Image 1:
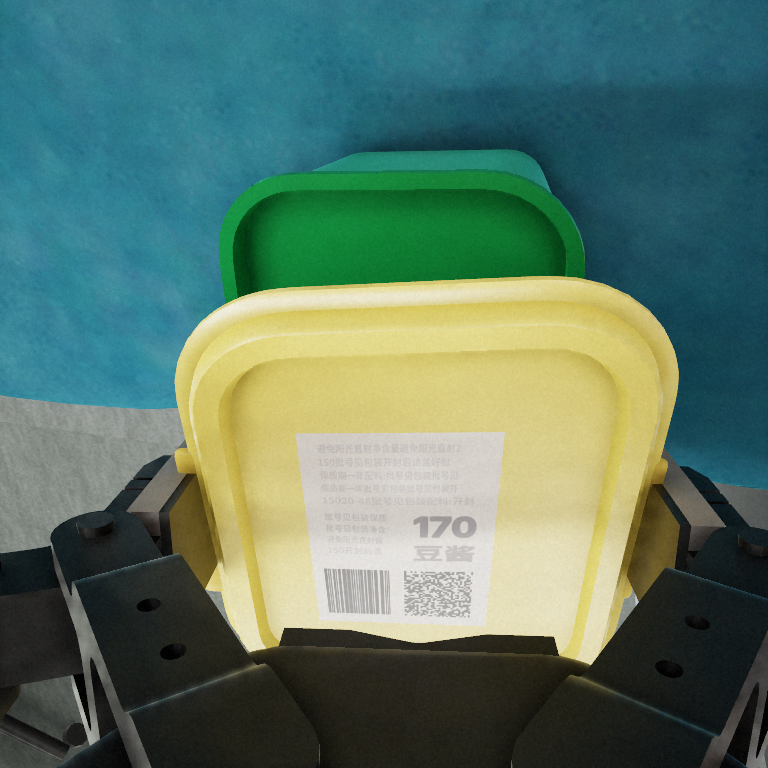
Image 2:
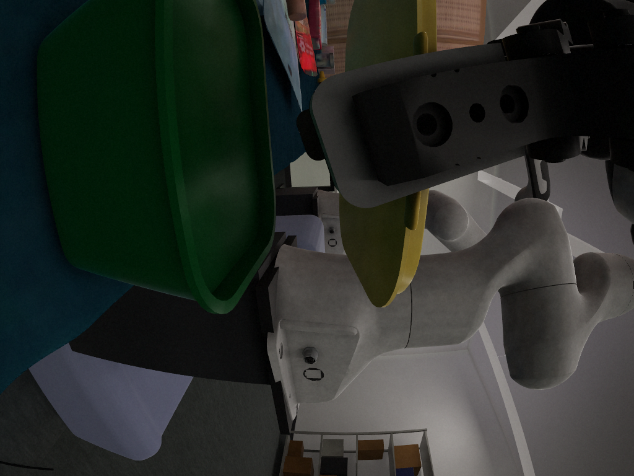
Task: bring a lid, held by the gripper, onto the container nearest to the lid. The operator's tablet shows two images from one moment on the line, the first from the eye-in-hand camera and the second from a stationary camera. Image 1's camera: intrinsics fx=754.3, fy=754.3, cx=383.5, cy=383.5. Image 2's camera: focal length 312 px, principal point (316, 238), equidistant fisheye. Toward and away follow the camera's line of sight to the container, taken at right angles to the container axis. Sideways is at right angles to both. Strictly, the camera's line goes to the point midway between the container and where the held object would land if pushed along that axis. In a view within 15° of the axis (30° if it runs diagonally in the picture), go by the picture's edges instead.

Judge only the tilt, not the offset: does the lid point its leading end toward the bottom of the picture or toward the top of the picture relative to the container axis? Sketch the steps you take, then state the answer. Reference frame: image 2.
Leading end at (364, 119)
10 mm back along its center line: (396, 122)
If it were straight, that would be at (397, 119)
The difference has a component of 3.2 px toward the bottom of the picture
At about 3.27 px/mm, that's 3.2 / 3.27 = 1.0 mm
Its rear end leans asin(1.0 / 10) = 6° that way, so its leading end points toward the top of the picture
=> up

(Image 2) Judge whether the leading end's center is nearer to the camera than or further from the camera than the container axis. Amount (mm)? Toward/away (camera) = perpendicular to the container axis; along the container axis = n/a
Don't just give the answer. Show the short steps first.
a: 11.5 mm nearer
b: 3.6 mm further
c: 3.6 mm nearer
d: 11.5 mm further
Image 2: leading end at (364, 119), container at (237, 115)
Image 1: leading end at (417, 516), container at (394, 389)
Let g be the gap along the axis, d the offset away from image 2's camera, and s the offset downward in image 2
s ≈ 3.7 mm
In image 2 it looks 36.2 mm out along the axis: 0.95 g + 0.32 d - 0.01 s = 36.2
In image 1 it looks 12.0 mm across the axis (right is positive): 0.93 d + 0.36 s = 12.0
Solving: g = 34.3 mm, d = 11.5 mm
=> d

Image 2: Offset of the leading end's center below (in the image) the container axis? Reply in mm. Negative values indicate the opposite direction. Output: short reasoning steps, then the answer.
Leading end at (364, 119), container at (237, 115)
Gap along the axis ≈ 34.4 mm
Pushed straight on, it lands at (251, 126)
Its miss has a component of 12.7 px toward the bottom of the picture
Scale that way ≈ 3.39 px/mm
Offset = 12.7 / 3.39 = 3.7 mm
=> 3.7

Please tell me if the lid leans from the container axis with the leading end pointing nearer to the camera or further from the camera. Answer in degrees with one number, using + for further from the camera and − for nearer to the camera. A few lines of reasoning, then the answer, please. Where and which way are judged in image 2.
Leading end at (364, 119)
10 mm back along its center line: (396, 122)
If it were straight, that would be at (397, 119)
The difference has a component of 1.0 px further from the camera
At about 0.57 px/mm, that's 1.0 / 0.57 = 1.8 mm
Its rear end leans asin(1.8 / 10) = 10° that way, so its leading end points nearer to the camera
=> -10

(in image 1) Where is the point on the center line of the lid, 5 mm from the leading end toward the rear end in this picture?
(416, 538)

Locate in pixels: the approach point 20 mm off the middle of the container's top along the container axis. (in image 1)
(372, 444)

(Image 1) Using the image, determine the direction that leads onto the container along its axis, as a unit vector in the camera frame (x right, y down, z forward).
[0.23, -0.53, 0.82]

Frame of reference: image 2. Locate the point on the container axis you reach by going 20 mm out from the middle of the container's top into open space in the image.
(311, 108)

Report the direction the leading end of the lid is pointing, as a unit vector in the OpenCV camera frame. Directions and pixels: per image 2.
[-1.00, 0.00, -0.10]

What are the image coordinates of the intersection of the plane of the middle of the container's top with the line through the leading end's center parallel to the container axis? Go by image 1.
(447, 407)

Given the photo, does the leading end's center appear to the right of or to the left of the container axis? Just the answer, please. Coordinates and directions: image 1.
right

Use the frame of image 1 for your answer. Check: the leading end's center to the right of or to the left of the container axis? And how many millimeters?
right, 12.0 mm
